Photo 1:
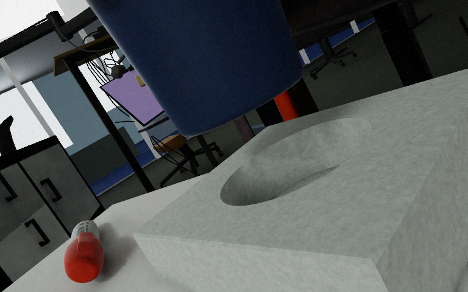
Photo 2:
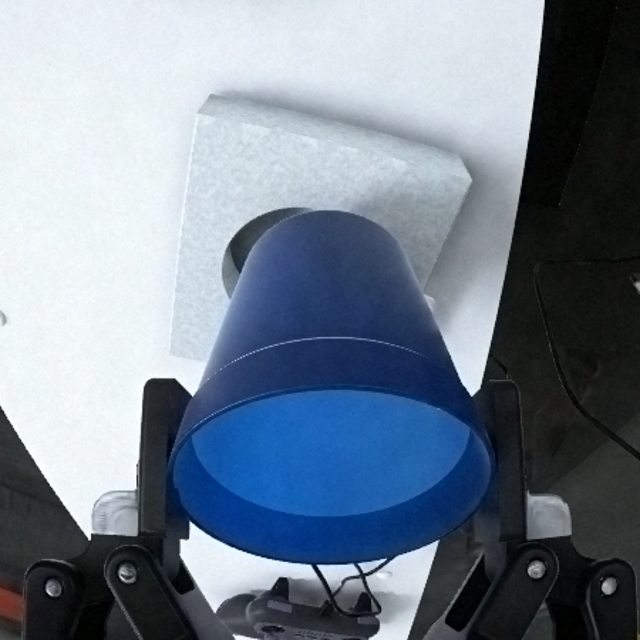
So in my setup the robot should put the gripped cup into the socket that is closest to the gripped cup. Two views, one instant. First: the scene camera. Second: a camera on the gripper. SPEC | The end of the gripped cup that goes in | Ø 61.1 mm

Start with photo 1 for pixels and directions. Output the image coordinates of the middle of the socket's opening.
[290, 157]
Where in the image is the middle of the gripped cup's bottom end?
[243, 106]
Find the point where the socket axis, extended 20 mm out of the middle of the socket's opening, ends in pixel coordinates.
[266, 112]
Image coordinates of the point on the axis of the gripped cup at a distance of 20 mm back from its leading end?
[220, 62]
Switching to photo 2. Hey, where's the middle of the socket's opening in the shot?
[299, 277]
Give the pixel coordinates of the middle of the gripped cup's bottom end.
[327, 280]
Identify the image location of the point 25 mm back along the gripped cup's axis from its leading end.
[328, 328]
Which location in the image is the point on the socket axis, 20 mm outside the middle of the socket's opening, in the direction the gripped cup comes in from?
[297, 308]
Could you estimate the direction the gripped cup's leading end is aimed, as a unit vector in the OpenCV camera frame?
[-0.02, -0.63, 0.78]
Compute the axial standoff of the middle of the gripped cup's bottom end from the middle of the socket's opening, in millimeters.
24.1
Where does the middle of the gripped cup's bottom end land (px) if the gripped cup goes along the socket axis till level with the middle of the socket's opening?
[327, 244]
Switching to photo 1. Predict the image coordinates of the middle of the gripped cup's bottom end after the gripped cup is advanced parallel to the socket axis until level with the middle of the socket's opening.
[269, 154]
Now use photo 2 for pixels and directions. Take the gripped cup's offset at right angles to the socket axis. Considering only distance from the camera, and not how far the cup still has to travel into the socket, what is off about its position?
It is too close to the camera
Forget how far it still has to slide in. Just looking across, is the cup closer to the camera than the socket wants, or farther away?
closer
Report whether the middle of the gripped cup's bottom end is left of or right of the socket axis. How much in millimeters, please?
10.1 mm right
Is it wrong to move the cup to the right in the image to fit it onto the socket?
Yes
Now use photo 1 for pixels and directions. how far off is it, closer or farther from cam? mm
farther, 17.5 mm
